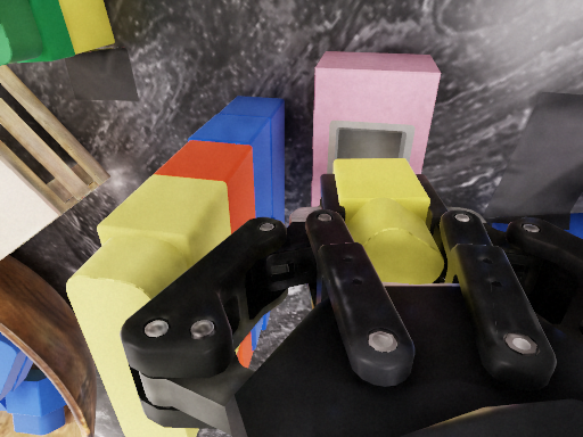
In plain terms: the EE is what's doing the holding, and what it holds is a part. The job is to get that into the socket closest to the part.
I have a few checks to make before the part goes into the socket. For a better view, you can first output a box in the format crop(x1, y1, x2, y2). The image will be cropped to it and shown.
crop(270, 100, 490, 320)
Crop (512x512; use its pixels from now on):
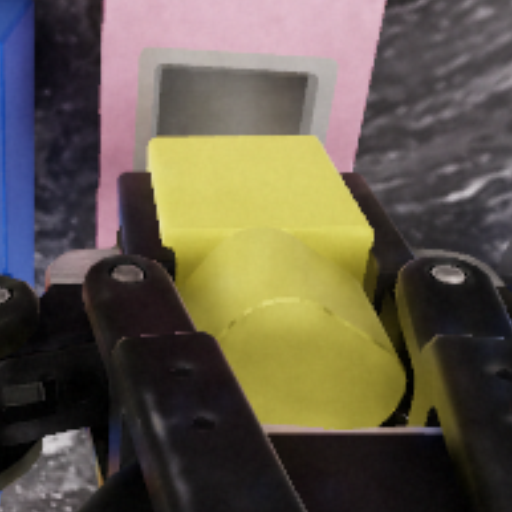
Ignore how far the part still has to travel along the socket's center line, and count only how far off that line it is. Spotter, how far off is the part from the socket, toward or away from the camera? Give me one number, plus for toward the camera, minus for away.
+1.9 mm
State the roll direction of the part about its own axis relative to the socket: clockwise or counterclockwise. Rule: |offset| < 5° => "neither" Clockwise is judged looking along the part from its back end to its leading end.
neither
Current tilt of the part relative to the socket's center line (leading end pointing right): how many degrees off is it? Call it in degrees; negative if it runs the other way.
-9
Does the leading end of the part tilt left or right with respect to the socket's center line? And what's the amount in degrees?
9° left
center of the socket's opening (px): [227, 142]
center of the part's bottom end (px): [227, 212]
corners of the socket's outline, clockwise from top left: [155, 62], [320, 73], [296, 217], [146, 204]
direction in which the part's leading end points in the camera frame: [0.03, -0.50, 0.86]
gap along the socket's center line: 37.3 mm
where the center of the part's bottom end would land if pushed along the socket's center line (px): [231, 135]
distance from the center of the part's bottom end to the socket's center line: 2.1 mm
